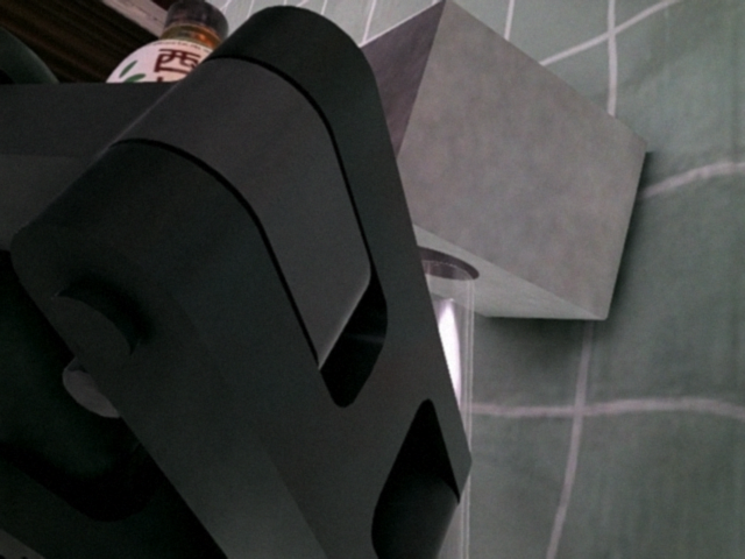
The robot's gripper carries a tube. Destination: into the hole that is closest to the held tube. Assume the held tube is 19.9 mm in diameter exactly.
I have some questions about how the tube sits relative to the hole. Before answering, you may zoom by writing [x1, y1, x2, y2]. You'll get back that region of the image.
[330, 150, 520, 340]
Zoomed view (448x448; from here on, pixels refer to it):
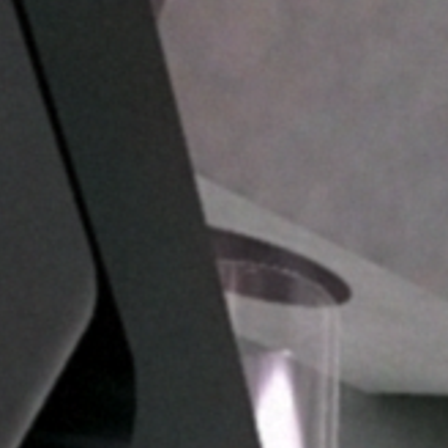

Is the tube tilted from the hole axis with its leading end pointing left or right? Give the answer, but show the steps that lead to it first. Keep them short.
Leading end at [224, 308]
10 mm back along its center line: [219, 416]
If it were straight, that would be at [193, 418]
The difference has a component of 24.2 px right
At about 11.72 px/mm, that's 24.2 / 11.72 = 2.1 mm
Its tail end leans asin(2.1 / 10) = 12° that way, so its leading end points left
=> left

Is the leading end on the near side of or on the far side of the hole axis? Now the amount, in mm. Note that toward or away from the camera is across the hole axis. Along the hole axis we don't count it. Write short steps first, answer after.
Leading end at [224, 308], hole at [235, 265]
Gap along the axis ≈ 3.9 mm
Pushed straight in, it lands at [236, 267]
Its miss has a component of 1.5 px to the far side
Scale that way ≈ 2.83 px/mm
Offset = 1.5 / 2.83 = 0.5 mm
=> far side, 0.5 mm

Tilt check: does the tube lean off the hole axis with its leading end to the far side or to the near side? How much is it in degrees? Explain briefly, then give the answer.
If it were straight, the tube would be seen about 77° from end-on
It's seen about 66° from end-on
Its tail end leans 77 - 66 = 11° to the near side, so its leading end points to the far side
=> far side, 11°

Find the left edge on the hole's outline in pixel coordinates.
[121, 232]

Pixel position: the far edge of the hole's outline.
[228, 291]

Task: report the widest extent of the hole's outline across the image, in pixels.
239 px

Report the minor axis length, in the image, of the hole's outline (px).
59 px

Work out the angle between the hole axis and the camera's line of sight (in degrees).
76°

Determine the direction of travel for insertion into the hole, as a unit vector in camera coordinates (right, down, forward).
[0.29, -0.94, 0.20]

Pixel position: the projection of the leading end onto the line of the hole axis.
[223, 307]

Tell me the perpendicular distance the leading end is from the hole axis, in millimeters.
0.5 mm
